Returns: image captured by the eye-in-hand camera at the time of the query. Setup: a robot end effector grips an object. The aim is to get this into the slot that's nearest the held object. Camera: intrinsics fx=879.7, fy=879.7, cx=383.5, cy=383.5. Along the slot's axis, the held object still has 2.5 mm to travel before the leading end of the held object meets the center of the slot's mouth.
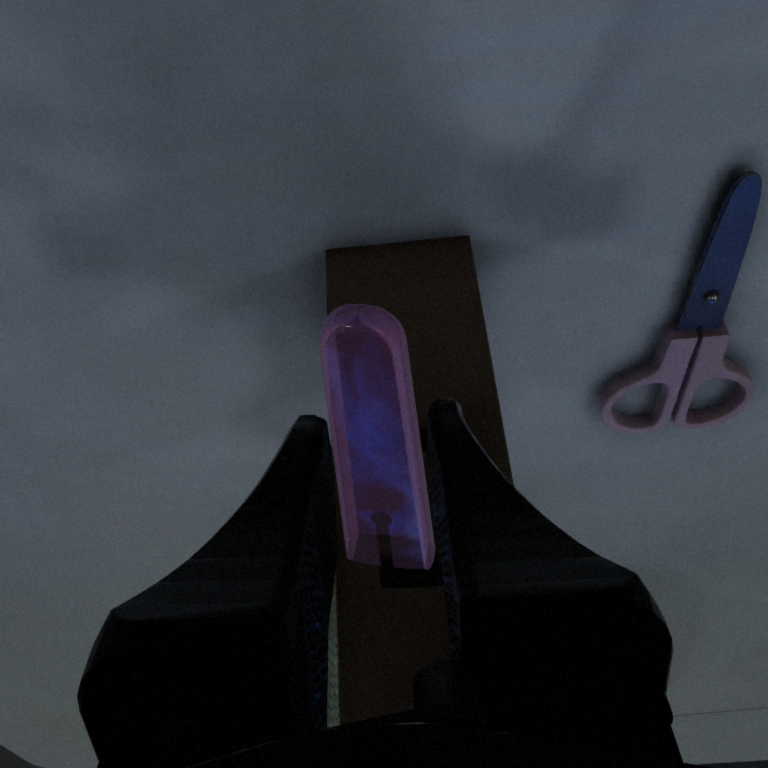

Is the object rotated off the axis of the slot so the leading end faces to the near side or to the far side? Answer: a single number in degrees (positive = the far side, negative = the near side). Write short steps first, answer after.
If it were straight, the object would be seen about 27° from end-on
It's seen about 33° from end-on
Its back end leans 33 - 27 = 6° to the far side, so its leading end points to the near side
Answer: -6
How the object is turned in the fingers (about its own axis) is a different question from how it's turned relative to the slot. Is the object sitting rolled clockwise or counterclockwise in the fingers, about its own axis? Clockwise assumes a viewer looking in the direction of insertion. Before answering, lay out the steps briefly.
Across its leading end, its midline runs from (348, 545) to (434, 556)
Square in the fingers, that would run from (347, 554) to (434, 547)
So it's rolled about 13° clockwise
Answer: Clockwise
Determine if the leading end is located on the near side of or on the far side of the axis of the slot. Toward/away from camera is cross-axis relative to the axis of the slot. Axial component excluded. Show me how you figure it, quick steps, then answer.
Leading end at (390, 551), slot at (426, 565)
Gap along the axis ≈ 2.5 mm
Pushed straight in, it lands at (391, 556)
Its miss has a component of 13.0 px to the far side
Scale that way ≈ 4.24 px/mm
Offset = 13.0 / 4.24 = 3.1 mm
Answer: Far side
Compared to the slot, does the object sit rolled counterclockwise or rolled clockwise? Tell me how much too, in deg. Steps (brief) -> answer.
Across its leading end, its midline runs from (348, 545) to (434, 556)
Matched to the slot, that would run from (347, 555) to (434, 547)
So it's rolled about 14° clockwise
Answer: Clockwise, 14°
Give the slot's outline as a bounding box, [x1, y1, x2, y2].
[377, 543, 476, 588]
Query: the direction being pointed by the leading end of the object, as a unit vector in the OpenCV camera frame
[0.08, 0.69, 0.72]
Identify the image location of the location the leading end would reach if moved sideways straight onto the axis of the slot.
(426, 560)
